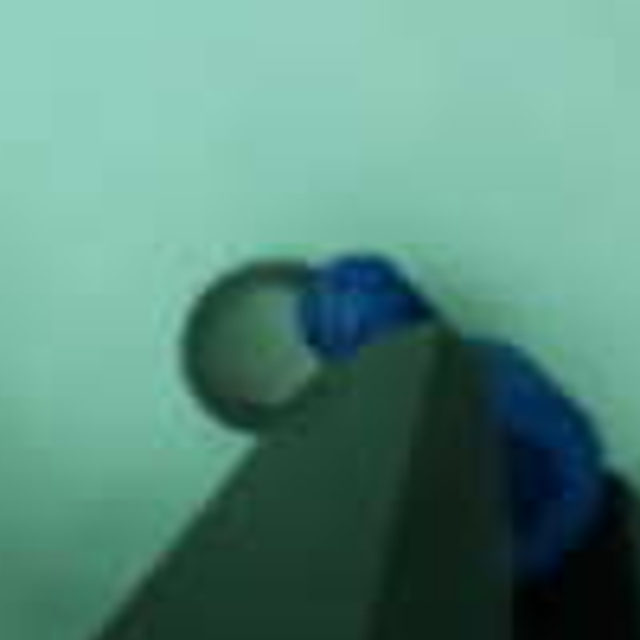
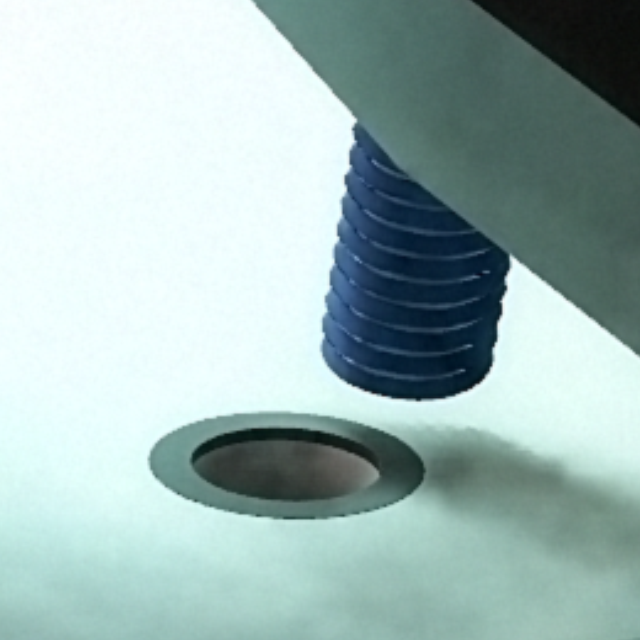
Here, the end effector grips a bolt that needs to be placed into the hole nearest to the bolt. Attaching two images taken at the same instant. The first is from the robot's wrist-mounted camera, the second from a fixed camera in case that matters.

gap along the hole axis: 4.3 mm
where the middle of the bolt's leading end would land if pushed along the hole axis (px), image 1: (339, 290)

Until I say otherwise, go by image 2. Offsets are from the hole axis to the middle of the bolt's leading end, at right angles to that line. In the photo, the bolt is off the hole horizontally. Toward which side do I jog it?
The left side

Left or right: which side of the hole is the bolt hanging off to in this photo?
right

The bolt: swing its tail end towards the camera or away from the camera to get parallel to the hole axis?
away

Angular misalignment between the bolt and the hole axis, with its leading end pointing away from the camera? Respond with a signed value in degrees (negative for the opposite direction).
10
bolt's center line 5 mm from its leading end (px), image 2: (420, 263)
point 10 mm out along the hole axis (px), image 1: (294, 385)
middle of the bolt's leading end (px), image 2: (405, 355)
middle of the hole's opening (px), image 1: (270, 348)
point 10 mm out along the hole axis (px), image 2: (295, 262)
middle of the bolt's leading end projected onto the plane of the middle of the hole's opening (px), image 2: (400, 440)

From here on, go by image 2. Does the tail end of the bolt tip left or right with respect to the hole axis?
right

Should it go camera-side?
Yes.
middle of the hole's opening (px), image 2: (286, 464)
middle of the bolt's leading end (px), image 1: (351, 304)
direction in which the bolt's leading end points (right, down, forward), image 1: [-0.26, -0.32, 0.91]
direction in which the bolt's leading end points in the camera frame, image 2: [-0.08, 0.83, 0.55]
